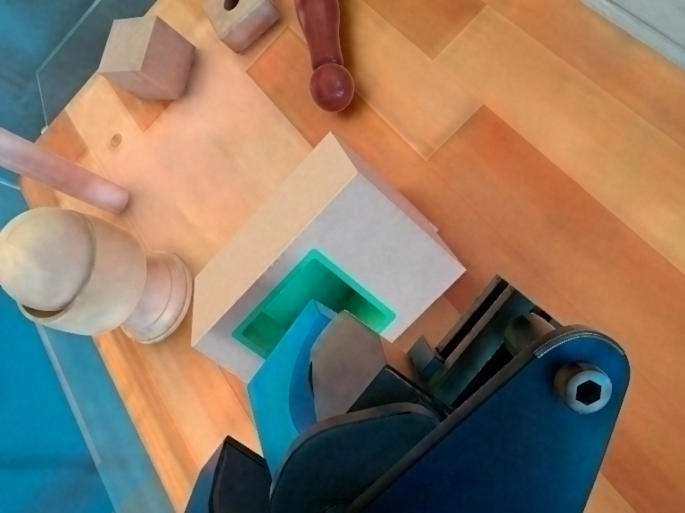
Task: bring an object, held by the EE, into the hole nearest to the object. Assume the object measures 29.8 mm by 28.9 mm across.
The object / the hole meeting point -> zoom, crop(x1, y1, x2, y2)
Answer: crop(190, 200, 470, 480)
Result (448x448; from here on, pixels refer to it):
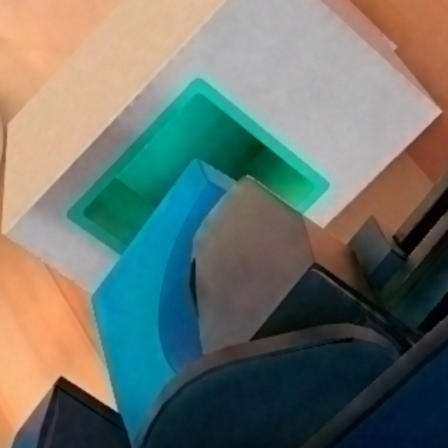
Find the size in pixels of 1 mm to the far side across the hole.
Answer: 4.8
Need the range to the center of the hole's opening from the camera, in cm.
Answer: 19.5 cm
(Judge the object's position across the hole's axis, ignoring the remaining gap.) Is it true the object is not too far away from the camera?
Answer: No
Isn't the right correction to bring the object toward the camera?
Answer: Yes
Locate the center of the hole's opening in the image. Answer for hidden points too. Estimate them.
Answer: [200, 199]
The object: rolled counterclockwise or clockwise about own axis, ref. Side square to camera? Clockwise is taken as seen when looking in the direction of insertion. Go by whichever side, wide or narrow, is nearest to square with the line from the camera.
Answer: counterclockwise
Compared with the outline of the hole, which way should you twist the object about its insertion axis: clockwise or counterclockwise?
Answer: Twist it clockwise.
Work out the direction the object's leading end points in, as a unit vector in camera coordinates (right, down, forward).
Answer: [-0.25, -0.35, 0.90]
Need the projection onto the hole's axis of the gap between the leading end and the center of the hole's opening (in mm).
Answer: 17 mm
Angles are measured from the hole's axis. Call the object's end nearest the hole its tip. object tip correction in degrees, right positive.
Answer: 5
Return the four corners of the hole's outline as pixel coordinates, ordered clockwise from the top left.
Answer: [198, 90], [316, 186], [202, 299], [80, 213]
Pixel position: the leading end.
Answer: [209, 265]
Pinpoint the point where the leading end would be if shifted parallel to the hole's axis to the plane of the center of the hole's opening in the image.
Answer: [196, 214]
